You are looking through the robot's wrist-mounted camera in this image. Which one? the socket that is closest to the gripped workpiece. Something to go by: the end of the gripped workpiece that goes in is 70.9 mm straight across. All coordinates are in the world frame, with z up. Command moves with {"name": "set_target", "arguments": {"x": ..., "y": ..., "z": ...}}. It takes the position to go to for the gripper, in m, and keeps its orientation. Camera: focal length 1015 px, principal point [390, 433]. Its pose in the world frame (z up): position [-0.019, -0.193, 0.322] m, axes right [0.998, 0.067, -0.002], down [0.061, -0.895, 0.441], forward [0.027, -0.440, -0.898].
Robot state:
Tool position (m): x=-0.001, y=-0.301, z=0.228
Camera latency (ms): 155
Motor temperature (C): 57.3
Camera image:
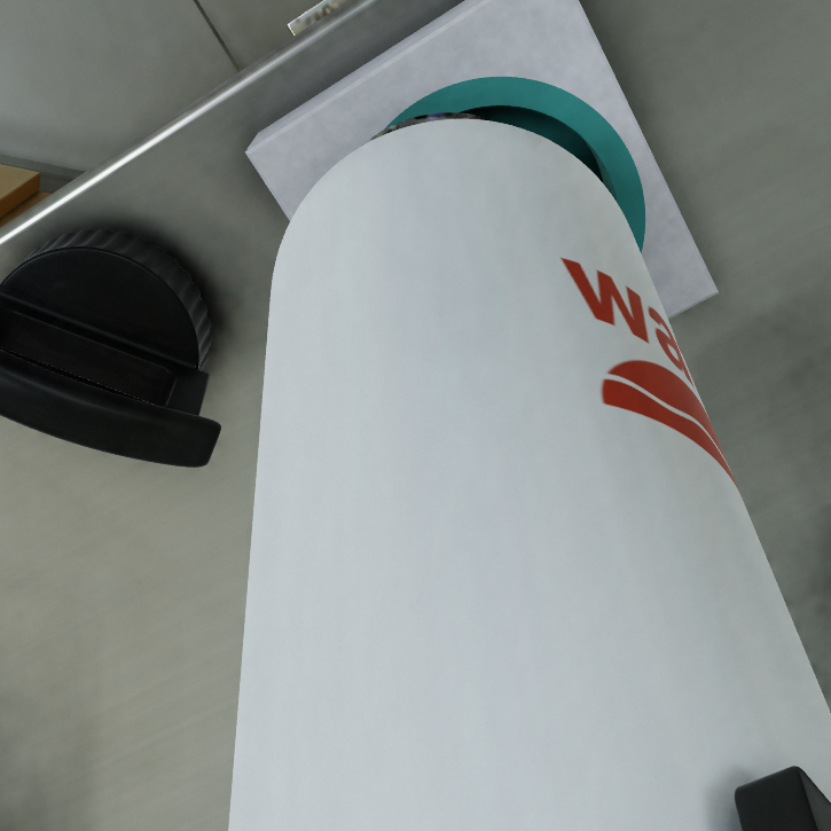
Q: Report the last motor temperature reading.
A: 57.3 C
